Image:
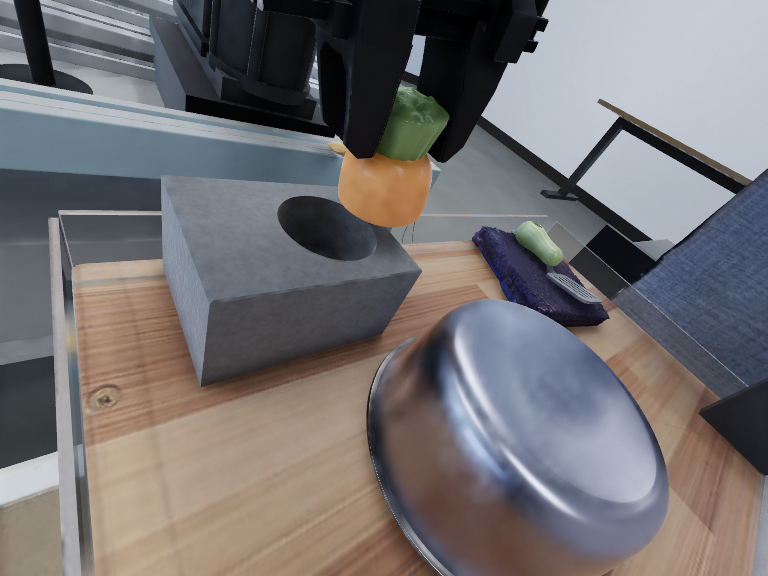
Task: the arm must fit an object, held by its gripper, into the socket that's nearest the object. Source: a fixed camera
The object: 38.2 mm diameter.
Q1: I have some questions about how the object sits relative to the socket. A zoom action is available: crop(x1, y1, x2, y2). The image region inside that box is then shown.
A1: crop(220, 40, 490, 310)
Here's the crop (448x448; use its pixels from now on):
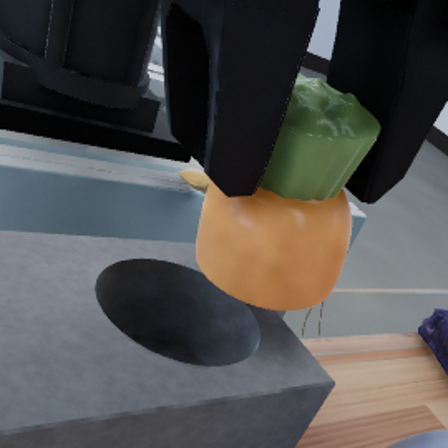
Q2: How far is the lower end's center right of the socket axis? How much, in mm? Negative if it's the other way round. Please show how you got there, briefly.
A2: Lower end at (265, 268), socket at (181, 308)
Gap along the axis ≈ 13.5 mm
Pushed straight in, it lands at (247, 309)
Its miss has a component of 60.8 px right
Scale that way ≈ 3.77 px/mm
Offset = 60.8 / 3.77 = 16.1 mm
=> 16.1
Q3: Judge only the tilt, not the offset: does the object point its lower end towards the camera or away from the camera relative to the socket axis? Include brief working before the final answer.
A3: If it were straight, the object would be seen about 65° from end-on
It's seen about 58° from end-on
Its top leans 65 - 58 = 7° towards the camera, so its lower end points away from the camera
=> away
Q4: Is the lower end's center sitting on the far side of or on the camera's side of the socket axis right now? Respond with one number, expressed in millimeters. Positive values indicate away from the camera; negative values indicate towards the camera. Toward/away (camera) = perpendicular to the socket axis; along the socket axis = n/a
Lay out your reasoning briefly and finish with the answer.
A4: Lower end at (265, 268), socket at (181, 308)
Gap along the axis ≈ 13.5 mm
Pushed straight in, it lands at (247, 309)
Its miss has a component of 25.1 px away from the camera
Scale that way ≈ 1.93 px/mm
Offset = 25.1 / 1.93 = 13.0 mm
=> 13.0
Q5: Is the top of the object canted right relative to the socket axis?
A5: no
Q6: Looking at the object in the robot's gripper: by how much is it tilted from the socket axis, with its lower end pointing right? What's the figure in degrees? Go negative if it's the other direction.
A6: 9
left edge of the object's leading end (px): (197, 248)
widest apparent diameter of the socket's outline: 174 px
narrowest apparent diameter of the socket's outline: 91 px
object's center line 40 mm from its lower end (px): (306, 110)
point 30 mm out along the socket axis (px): (220, 201)
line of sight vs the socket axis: 58 degrees
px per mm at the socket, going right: 4.0
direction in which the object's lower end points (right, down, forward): [-0.23, 0.66, 0.71]
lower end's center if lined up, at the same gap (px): (197, 263)
